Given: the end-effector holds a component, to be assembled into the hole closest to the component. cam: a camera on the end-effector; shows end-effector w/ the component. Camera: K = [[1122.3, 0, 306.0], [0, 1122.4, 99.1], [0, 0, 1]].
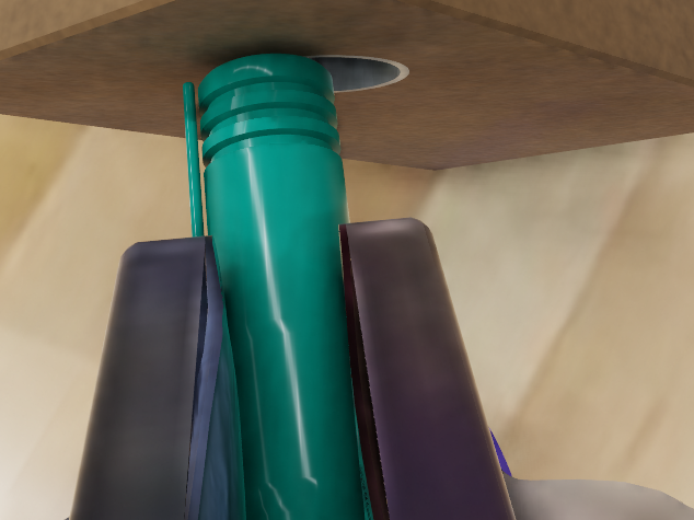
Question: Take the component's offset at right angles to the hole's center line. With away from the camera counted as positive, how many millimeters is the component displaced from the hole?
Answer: -7 mm
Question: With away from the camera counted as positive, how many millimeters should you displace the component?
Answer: 7 mm
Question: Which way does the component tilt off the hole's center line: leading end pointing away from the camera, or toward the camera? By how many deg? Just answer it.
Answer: 13 degrees away
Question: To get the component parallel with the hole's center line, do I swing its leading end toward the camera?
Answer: Yes
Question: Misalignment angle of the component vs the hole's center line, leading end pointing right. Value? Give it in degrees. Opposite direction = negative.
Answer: -5
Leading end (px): [256, 82]
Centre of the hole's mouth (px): [310, 75]
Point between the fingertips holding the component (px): [286, 327]
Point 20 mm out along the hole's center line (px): [316, 288]
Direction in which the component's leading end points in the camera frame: [-0.11, -0.91, 0.41]
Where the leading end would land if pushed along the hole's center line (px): [256, 60]
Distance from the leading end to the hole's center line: 8 mm
